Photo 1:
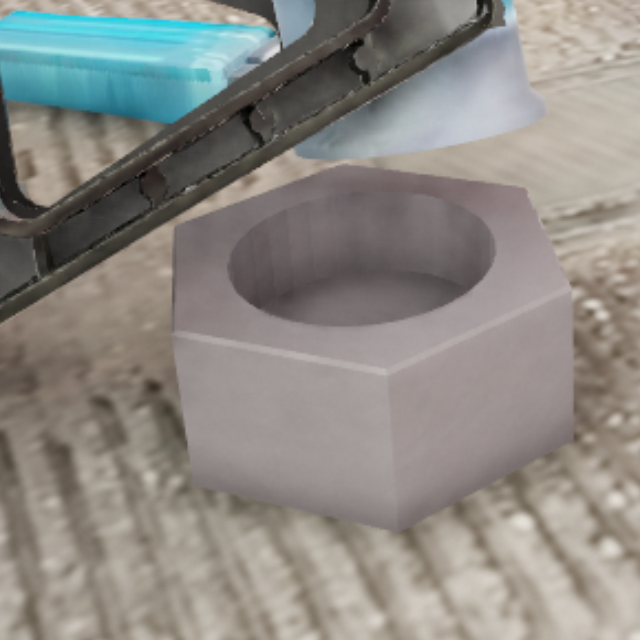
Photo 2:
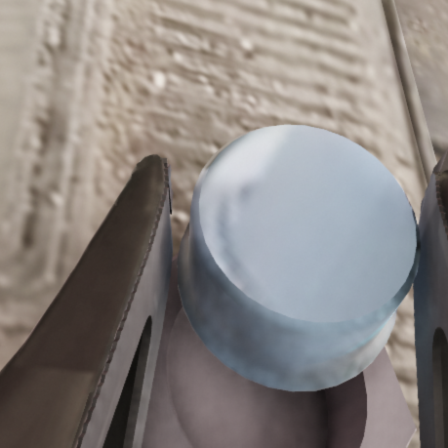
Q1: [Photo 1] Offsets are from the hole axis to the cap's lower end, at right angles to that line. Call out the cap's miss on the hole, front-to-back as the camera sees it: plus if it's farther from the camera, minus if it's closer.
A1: +6.7 mm
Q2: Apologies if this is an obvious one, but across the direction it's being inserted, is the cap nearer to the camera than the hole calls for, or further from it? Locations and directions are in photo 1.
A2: further
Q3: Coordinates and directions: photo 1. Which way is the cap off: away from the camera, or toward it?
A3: away
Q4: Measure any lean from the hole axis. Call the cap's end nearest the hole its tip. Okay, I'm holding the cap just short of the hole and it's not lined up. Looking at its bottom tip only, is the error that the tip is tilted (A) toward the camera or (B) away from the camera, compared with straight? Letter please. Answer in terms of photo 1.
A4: A
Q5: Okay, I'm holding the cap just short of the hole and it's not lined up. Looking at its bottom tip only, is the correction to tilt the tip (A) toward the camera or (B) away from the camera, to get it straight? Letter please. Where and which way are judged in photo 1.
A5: B
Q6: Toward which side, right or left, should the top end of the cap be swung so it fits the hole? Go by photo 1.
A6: right
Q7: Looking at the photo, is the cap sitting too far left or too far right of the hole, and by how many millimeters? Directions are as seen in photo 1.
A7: Too far right, 8.7 mm
